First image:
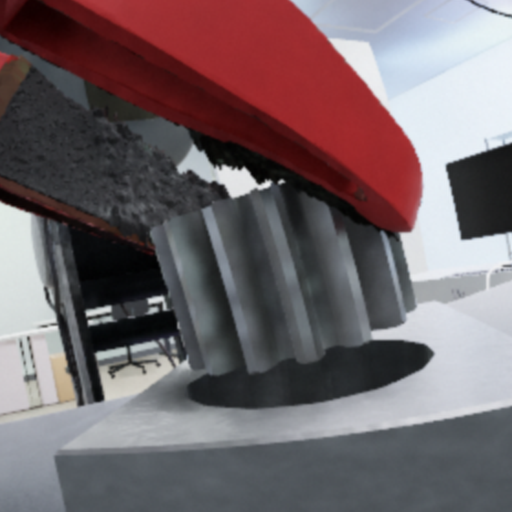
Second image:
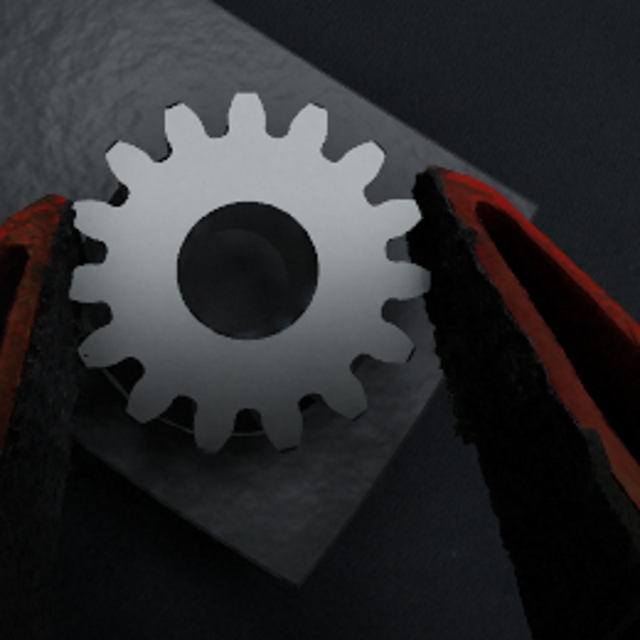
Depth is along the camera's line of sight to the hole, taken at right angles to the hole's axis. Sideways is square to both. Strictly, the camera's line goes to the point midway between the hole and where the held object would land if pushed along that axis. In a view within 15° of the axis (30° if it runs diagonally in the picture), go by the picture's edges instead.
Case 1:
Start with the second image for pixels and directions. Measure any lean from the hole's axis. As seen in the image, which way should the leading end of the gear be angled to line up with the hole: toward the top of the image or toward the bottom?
bottom

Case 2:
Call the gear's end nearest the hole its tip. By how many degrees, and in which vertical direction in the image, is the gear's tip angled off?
6.3° up

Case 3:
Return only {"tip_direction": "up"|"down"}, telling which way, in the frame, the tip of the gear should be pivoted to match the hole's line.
{"tip_direction": "down"}
